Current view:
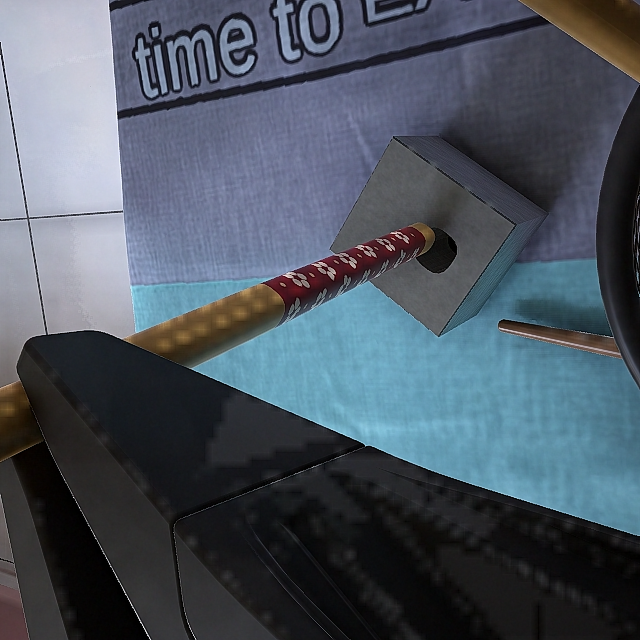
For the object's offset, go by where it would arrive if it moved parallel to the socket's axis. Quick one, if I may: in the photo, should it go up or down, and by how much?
Down, 4.5 mm
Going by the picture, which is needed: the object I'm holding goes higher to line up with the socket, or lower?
lower
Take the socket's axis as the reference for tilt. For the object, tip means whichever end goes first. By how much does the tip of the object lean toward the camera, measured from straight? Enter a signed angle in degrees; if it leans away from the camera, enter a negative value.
-4°
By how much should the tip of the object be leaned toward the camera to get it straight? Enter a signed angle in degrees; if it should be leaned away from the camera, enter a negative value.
4°
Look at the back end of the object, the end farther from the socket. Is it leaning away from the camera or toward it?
Toward it
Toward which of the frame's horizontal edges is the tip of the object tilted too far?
Toward the top edge
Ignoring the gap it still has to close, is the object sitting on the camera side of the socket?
No
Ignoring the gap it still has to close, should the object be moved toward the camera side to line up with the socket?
Yes
